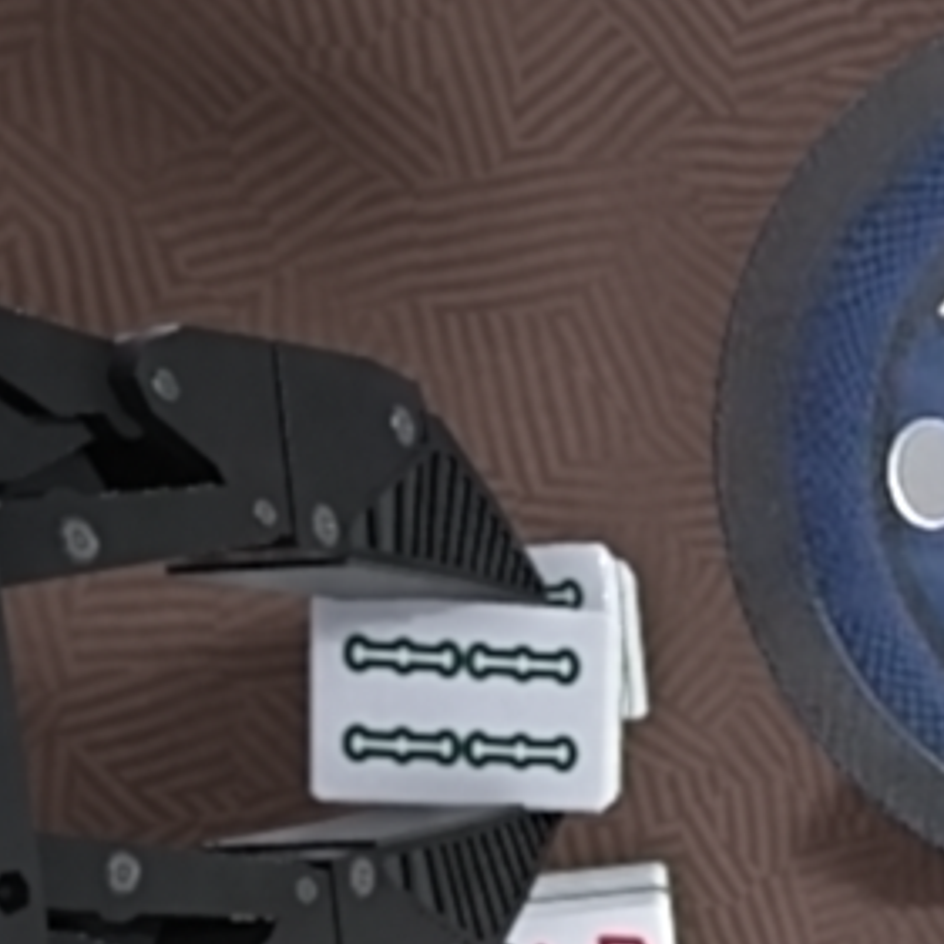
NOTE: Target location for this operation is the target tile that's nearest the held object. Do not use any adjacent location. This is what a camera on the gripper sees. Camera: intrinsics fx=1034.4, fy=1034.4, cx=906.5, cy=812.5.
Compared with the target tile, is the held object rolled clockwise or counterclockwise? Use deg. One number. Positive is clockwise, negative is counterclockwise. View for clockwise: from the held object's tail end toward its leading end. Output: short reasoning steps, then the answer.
Across its leading end, its midline runs from [492, 794] to [495, 612]
Matched to the target tile, that would run from [503, 794] to [484, 612]
So it's rolled about 7° clockwise
Answer: 7

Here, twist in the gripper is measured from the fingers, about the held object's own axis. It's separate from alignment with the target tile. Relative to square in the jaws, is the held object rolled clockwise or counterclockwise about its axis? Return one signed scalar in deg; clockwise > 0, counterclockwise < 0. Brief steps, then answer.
Across its leading end, its midline runs from [492, 794] to [495, 612]
Square in the fingers, that would run from [502, 794] to [485, 612]
So it's rolled about 6° clockwise
Answer: 6

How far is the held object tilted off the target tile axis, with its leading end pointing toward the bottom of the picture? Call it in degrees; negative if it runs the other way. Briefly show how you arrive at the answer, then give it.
Leading end at [493, 704]
20 mm back along its center line: [469, 704]
If it were straight, that would be at [469, 704]
The difference has a component of 0.2 px toward the bottom of the picture
At about 5.64 px/mm, that's 0.2 / 5.64 = 0.0 mm
Its tail end leans asin(0.0 / 20) = 0° that way
Answer: 0

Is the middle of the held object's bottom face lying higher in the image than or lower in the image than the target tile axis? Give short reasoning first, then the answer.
Leading end at [493, 704], target tile at [485, 638]
Gap along the axis ≈ 2.6 mm
Pushed straight on, it lands at [496, 704]
Its miss has a component of 65.7 px toward the bottom of the picture
Scale that way ≈ 5.07 px/mm
Offset = 65.7 / 5.07 = 13.0 mm
Answer: Lower

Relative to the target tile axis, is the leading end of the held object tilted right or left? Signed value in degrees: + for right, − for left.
0

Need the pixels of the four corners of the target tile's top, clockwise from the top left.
[339, 551], [606, 542], [622, 721], [362, 737]

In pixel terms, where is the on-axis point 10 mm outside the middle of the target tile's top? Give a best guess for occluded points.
[473, 635]

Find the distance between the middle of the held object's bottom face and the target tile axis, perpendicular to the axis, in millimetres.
13.1 mm
